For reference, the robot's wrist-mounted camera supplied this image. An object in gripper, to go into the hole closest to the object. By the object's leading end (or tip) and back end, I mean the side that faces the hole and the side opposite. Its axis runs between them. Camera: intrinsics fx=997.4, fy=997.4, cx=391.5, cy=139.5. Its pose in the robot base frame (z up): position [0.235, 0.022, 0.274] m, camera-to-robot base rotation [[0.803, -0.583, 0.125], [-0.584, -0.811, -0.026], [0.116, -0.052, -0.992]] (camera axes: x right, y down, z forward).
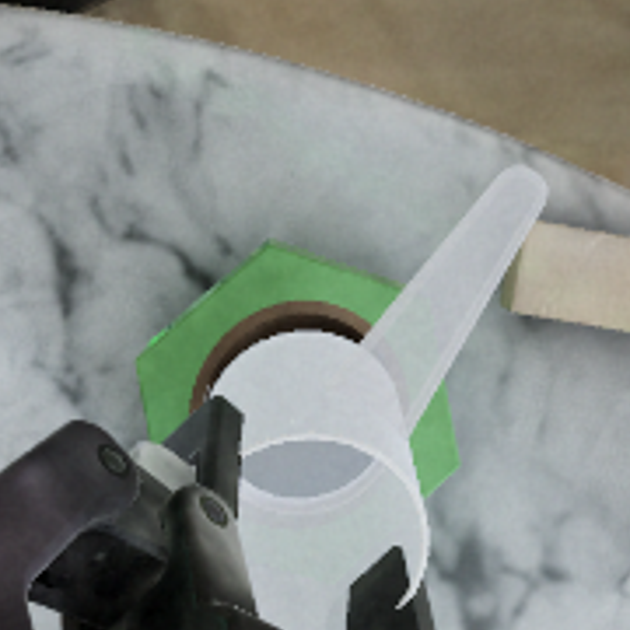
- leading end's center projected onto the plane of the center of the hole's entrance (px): [302, 412]
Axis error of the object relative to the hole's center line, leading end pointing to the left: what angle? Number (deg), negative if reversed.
-1
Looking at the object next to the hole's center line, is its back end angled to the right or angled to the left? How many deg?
left, 1°
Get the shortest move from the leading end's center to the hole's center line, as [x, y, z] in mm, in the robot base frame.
[-0.6, 0.0, 0.0]
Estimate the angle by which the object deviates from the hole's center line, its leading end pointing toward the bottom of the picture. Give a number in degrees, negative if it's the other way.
-16
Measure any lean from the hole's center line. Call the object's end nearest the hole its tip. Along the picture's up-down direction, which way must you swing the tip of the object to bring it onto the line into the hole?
Downward
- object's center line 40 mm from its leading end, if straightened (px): [309, 467]
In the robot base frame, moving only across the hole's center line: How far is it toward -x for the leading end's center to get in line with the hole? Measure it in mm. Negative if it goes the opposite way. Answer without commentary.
0.6
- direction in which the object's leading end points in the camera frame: [-0.09, -0.23, 0.97]
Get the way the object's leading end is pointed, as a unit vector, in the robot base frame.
[0.18, 0.21, -0.96]
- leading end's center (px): [303, 419]
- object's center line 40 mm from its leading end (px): [305, 524]
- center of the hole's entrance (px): [300, 414]
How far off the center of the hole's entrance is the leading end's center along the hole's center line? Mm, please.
Hard to tell from nearly end-on: roughly 0 to 20 mm. A side view would settle it.
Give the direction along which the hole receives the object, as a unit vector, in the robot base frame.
[0.00, 0.00, -1.00]
